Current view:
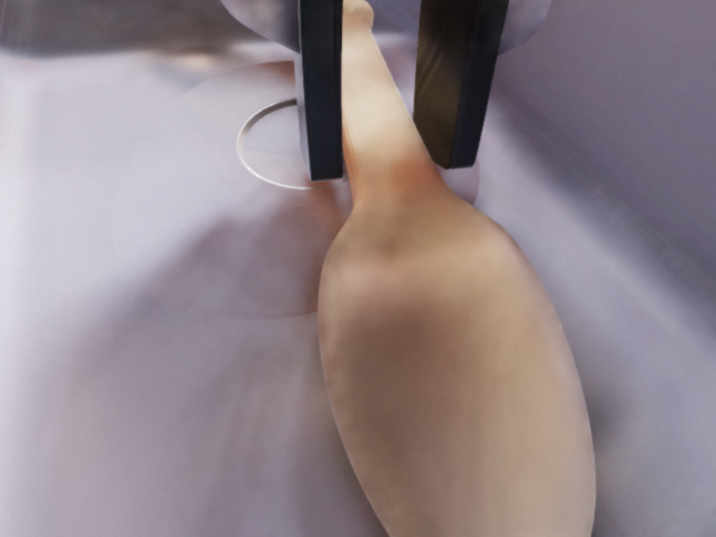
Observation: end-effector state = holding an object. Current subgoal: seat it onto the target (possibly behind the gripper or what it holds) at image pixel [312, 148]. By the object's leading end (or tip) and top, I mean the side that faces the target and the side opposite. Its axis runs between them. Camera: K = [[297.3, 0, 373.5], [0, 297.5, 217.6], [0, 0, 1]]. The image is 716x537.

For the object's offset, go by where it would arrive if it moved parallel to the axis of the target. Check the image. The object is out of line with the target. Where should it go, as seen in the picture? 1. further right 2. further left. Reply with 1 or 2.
2
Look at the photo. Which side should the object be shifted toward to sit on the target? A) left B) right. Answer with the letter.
A
